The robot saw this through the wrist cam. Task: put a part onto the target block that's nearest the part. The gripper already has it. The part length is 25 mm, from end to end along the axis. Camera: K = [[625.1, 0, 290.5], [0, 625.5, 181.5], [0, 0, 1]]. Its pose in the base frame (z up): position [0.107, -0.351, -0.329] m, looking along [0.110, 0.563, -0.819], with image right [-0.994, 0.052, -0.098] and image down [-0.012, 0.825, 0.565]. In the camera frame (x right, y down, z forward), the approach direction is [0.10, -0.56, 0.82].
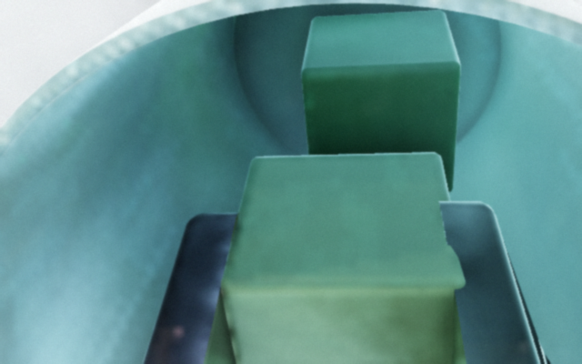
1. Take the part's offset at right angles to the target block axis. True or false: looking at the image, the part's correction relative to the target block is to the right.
True

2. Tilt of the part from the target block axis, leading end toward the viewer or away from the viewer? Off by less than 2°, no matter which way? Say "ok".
ok

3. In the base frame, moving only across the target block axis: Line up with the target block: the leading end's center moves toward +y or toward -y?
-y

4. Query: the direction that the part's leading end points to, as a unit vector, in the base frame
[0.01, -0.01, -1.00]

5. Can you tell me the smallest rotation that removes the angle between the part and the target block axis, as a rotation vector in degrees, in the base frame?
[0, 1, 0]

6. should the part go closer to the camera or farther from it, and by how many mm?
closer to the camera, 2.5 mm

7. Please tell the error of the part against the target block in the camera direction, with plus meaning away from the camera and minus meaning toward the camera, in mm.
+2.5 mm

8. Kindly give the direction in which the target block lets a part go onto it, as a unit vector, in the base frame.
[0.00, 0.00, -1.00]

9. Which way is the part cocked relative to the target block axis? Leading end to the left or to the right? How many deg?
1° left

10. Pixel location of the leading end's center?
(347, 225)

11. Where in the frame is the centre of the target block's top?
(380, 136)

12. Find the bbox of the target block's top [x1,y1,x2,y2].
[299, 63, 463, 199]

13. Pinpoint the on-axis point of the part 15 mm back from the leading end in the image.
(345, 300)

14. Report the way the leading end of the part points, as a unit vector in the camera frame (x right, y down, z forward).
[0.09, -0.57, 0.82]

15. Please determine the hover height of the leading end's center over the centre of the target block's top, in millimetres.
21.0

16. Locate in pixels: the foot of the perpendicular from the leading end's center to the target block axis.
(383, 212)

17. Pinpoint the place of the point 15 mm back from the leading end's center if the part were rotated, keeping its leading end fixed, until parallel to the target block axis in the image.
(344, 300)

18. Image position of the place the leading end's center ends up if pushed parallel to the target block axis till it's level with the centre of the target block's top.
(350, 149)
